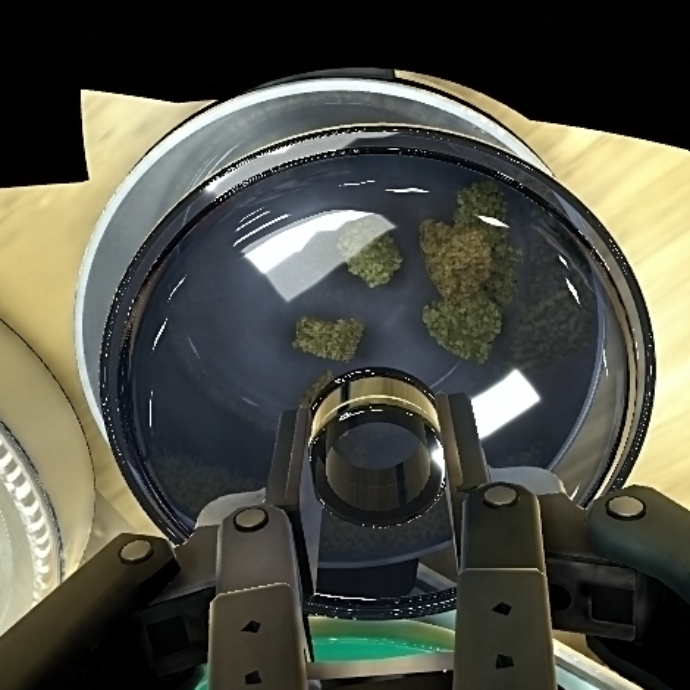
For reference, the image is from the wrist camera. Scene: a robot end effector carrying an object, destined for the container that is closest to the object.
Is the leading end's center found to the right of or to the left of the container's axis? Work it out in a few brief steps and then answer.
Leading end at (373, 402), container at (337, 358)
Gap along the axis ≈ 9.1 mm
Pushed straight on, it lands at (372, 384)
Its miss has a component of 33.5 px to the right
Scale that way ≈ 4.26 px/mm
Offset = 33.5 / 4.26 = 7.9 mm
=> right
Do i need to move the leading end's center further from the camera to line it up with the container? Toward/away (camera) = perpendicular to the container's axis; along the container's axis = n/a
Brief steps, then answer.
Leading end at (373, 402), container at (337, 358)
Gap along the axis ≈ 9.1 mm
Pushed straight on, it lands at (372, 384)
Its miss has a component of 27.9 px further from the camera
Scale that way ≈ 3.82 px/mm
Offset = 27.9 / 3.82 = 7.3 mm
=> no
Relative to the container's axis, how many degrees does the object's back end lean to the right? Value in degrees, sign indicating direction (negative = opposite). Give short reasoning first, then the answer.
Leading end at (373, 402)
20 mm back along its center line: (376, 448)
If it were straight, that would be at (377, 448)
The difference has a component of 0.5 px to the left
At about 4.85 px/mm, that's 0.5 / 4.85 = 0.1 mm
Its back end leans asin(0.1 / 20) = 0° that way
=> 0
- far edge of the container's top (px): (347, 570)
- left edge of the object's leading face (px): (105, 411)
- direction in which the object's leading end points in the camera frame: [0.03, -0.44, 0.90]
